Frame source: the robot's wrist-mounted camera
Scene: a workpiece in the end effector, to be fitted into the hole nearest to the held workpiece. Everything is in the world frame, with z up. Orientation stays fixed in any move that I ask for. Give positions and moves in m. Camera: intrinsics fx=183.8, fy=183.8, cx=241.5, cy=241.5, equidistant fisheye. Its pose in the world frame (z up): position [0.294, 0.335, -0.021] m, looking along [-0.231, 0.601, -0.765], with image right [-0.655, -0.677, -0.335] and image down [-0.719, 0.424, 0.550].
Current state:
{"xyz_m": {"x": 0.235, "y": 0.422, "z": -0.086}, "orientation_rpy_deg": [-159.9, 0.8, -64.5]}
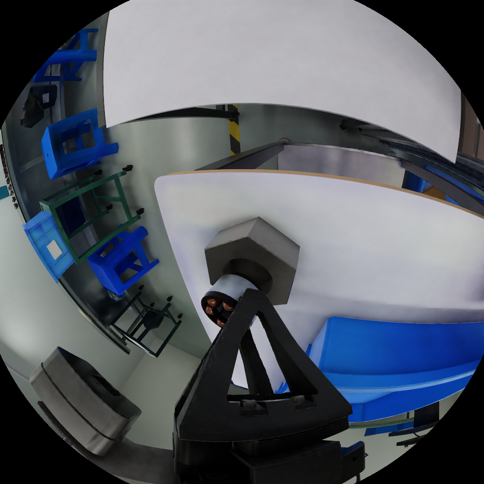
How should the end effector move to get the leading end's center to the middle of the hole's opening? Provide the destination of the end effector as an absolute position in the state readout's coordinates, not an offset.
{"x": 0.237, "y": 0.420, "z": -0.097}
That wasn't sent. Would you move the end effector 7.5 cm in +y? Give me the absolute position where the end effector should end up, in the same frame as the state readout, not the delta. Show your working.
Now at {"x": 0.235, "y": 0.422, "z": -0.086}
Move by {"x": 0.000, "y": 0.075, "z": 0.000}
x: 0.235 + 0.000 = 0.235
y: 0.422 + 0.075 = 0.497
z: -0.086 + 0.000 = -0.086
So: {"x": 0.235, "y": 0.497, "z": -0.086}
